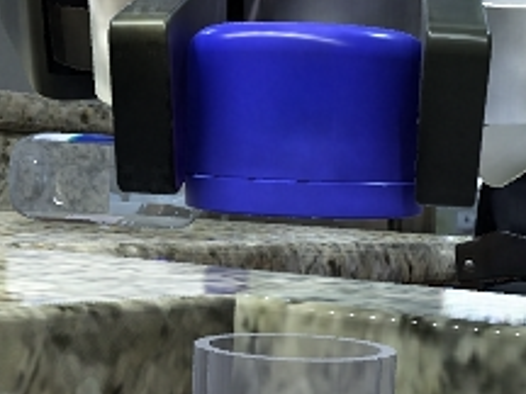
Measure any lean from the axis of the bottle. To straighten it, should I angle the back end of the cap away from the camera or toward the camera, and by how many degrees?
Away from the camera, 3 degrees

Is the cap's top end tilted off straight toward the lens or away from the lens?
Toward the lens, 3 degrees.

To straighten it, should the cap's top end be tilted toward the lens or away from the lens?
Away from the lens, 3 degrees.
